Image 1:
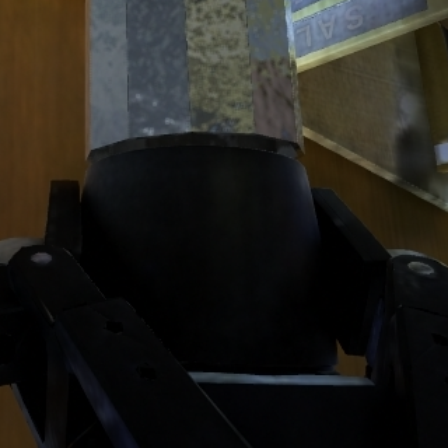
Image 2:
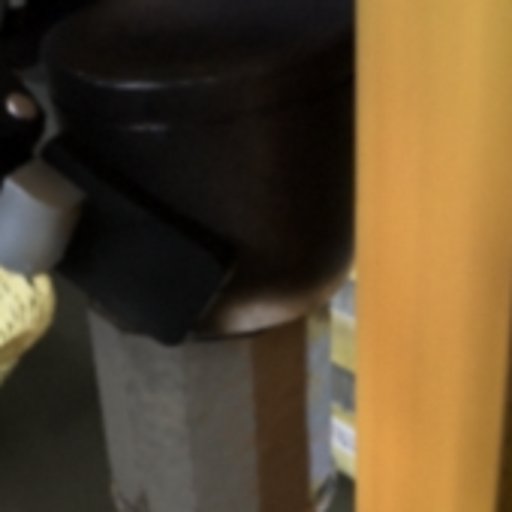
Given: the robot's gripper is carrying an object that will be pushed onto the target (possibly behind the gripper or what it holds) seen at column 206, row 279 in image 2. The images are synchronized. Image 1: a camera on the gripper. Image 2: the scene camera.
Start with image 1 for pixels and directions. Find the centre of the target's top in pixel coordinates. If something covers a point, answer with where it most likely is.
(192, 159)
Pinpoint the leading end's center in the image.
(192, 171)
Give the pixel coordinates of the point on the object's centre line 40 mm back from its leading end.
(197, 349)
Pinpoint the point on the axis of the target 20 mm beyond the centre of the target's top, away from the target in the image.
(197, 246)
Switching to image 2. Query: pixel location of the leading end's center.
(226, 271)
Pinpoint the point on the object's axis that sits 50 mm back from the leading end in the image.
(203, 21)
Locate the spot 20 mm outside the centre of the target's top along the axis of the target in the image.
(199, 186)
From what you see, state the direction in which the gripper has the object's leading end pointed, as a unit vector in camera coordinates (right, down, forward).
[0.10, 0.81, 0.58]
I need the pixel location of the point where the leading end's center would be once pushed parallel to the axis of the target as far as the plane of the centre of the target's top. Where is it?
(227, 279)
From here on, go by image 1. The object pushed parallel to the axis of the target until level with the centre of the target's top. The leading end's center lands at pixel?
(192, 163)
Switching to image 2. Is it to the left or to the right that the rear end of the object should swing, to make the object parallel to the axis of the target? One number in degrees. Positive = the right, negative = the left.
1.5
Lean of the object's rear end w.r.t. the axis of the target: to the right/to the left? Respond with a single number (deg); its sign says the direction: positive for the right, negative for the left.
-1.5
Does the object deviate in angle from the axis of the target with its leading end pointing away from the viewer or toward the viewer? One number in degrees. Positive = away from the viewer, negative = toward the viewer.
1.1
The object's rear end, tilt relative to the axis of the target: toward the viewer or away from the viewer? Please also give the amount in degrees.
toward, 1.1°
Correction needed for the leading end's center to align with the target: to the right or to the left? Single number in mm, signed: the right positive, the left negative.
-4.3
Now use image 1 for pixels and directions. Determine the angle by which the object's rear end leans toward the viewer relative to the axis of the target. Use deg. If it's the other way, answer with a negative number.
1.2
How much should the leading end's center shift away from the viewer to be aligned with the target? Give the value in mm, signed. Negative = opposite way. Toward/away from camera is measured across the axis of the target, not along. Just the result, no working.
-4.4
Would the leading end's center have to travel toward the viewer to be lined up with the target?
yes
